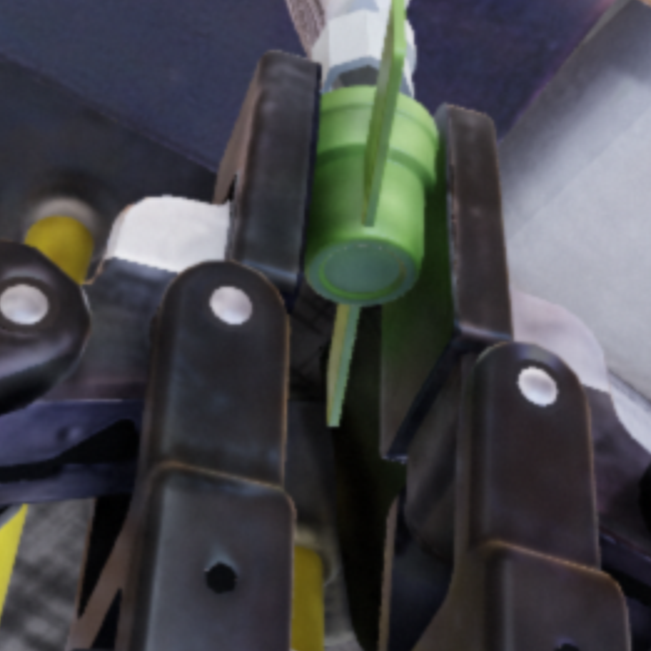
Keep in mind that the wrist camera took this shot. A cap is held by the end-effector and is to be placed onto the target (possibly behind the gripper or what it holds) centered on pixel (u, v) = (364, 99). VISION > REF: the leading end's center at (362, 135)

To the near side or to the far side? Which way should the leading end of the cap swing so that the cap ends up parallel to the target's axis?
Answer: far side
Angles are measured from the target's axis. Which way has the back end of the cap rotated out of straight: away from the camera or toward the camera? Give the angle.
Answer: Away from the camera, 15.6°
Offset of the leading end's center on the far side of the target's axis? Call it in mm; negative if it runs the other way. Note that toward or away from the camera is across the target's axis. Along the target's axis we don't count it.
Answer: 0.4
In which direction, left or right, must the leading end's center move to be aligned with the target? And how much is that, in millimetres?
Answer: 0.6 mm right
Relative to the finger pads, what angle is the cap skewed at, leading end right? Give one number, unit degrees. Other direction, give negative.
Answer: -4.8
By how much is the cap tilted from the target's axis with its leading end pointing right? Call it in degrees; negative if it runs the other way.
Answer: 2.9
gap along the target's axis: 7.5 mm
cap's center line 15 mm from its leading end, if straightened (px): (367, 210)
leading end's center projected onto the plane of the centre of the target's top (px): (359, 102)
